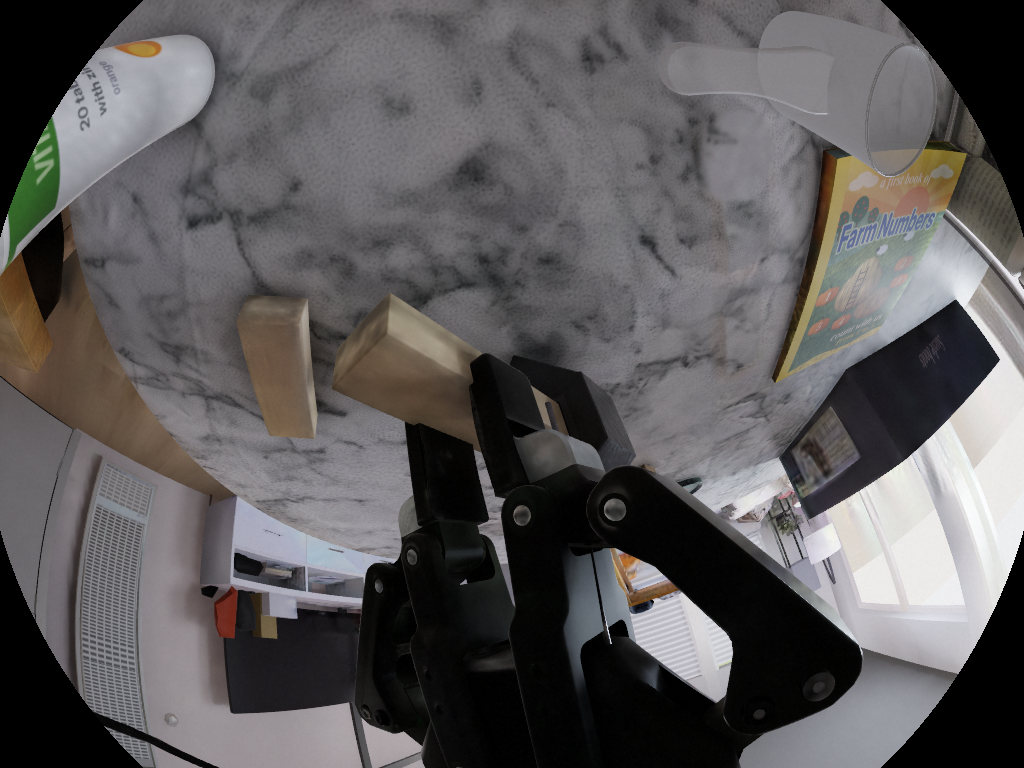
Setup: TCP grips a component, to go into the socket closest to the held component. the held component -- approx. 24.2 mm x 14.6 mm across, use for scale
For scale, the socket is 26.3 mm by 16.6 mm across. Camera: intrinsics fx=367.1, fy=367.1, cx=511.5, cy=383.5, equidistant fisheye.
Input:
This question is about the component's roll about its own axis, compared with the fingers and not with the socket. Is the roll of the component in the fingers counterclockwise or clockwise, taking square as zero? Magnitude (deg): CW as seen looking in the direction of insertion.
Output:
Counterclockwise, 1°
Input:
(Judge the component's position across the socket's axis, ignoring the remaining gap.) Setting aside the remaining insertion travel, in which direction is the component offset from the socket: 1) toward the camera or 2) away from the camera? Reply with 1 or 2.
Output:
1
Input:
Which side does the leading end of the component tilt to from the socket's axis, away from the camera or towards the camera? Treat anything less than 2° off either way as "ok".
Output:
ok
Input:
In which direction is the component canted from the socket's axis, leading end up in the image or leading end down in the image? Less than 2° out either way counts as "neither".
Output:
neither
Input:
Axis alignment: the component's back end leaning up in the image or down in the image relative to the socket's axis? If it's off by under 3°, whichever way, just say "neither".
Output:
neither
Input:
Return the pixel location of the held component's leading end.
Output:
[537, 435]
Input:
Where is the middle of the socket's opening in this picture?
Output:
[536, 435]
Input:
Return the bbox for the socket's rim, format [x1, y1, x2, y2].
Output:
[506, 400, 571, 468]
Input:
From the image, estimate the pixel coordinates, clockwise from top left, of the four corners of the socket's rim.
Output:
[506, 432], [558, 400], [571, 437], [515, 468]
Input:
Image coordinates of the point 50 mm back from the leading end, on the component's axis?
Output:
[434, 381]
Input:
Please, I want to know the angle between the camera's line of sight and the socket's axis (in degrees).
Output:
39°
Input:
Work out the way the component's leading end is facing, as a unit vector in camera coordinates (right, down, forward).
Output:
[0.62, 0.39, 0.68]
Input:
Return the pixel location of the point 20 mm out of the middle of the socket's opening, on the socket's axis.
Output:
[503, 419]
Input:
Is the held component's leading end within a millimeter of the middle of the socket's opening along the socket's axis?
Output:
No
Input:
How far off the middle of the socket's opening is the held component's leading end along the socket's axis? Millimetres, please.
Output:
3 mm
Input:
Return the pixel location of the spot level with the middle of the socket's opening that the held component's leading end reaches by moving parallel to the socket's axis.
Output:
[542, 437]
